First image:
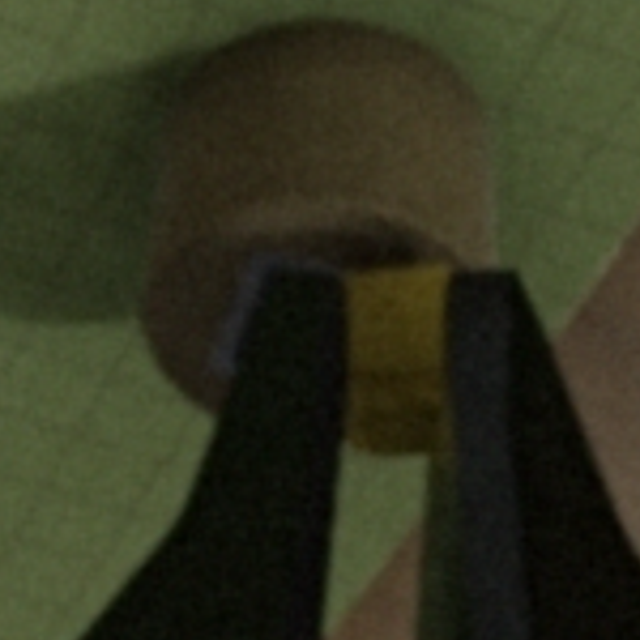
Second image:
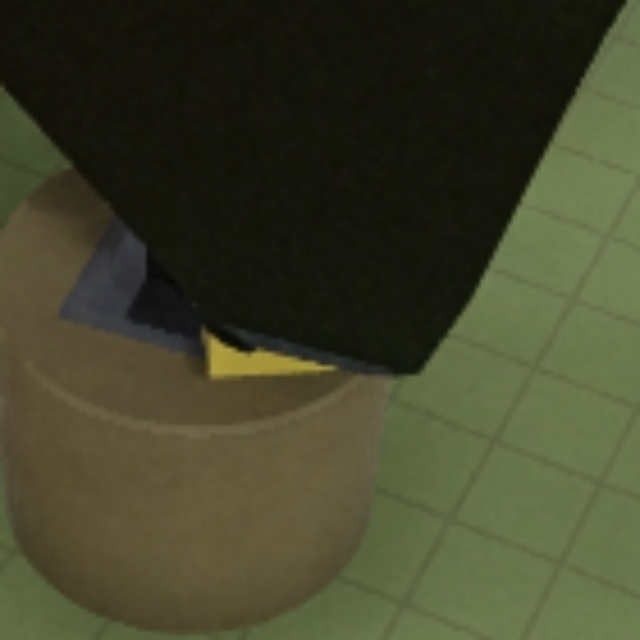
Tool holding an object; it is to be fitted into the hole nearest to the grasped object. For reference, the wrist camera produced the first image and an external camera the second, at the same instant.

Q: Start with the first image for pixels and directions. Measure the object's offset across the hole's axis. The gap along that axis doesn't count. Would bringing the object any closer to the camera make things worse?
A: Yes
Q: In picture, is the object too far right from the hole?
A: Yes
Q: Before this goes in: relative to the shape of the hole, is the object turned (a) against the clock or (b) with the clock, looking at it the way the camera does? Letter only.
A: a
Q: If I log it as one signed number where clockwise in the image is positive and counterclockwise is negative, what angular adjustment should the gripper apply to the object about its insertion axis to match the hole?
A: 26°
